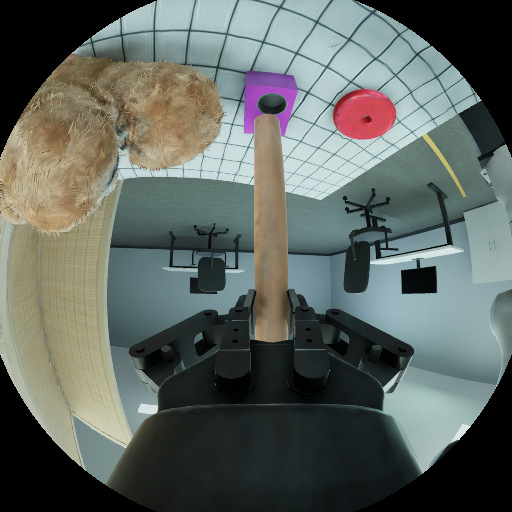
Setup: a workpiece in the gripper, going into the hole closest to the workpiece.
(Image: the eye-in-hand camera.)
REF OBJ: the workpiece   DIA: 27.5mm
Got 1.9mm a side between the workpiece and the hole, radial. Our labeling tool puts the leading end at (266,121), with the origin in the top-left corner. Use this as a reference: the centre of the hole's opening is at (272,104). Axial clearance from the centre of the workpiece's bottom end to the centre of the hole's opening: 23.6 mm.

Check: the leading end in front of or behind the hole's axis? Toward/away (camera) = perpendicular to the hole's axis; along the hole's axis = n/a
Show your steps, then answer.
Leading end at (266,121), hole at (272,104)
Gap along the axis ≈ 23.6 mm
Pushed straight in, it lands at (266,109)
Its miss has a component of 4.7 px away from the viewer
Scale that way ≈ 0.64 px/mm
Offset = 4.7 / 0.64 = 7.3 mm
So: behind

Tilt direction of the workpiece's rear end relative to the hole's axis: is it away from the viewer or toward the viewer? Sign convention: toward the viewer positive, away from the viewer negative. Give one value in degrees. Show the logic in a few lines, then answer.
If it were straight, the workpiece would be seen about 41° from end-on
It's seen about 45° from end-on
Its rear end leans 45 - 41 = 4° away from the viewer, so its leading end points toward the viewer
So: -4

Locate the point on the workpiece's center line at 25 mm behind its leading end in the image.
(267,138)

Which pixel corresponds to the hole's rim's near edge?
(271,93)

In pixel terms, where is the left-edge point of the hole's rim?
(258,105)

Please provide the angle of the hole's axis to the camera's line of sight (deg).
36°

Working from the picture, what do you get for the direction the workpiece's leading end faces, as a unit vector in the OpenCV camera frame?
[-0.01, -1.00, 0.08]
